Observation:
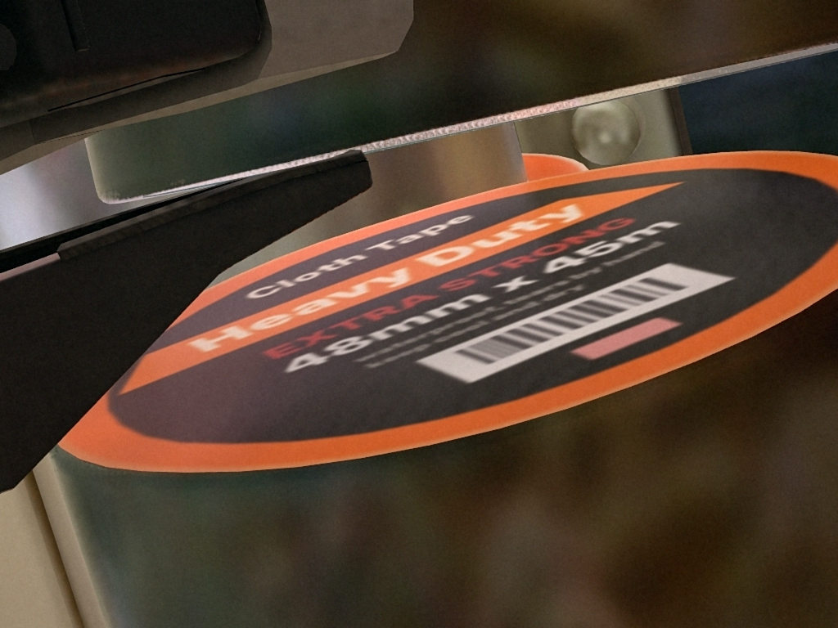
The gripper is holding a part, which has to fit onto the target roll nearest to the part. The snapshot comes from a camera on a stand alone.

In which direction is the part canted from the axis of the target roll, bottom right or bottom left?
left

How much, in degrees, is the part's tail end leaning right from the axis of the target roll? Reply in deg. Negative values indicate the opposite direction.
3

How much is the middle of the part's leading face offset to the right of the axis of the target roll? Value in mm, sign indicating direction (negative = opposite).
16

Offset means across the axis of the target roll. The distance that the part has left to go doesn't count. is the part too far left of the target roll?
no

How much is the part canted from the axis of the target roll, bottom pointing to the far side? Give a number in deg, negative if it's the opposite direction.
-11

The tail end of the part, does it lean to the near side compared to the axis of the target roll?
no

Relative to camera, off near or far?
Far

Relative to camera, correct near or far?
Near

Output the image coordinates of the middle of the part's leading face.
x=542, y=111

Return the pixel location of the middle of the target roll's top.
x=470, y=289

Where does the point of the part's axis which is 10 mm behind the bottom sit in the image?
x=527, y=40

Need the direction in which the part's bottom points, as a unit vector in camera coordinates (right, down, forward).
[0.21, 0.98, 0.07]

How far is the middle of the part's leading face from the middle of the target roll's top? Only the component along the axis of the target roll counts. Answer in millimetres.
22 mm

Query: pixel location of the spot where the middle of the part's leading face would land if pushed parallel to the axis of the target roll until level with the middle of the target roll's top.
x=579, y=257

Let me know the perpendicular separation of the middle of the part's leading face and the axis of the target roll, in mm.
16 mm
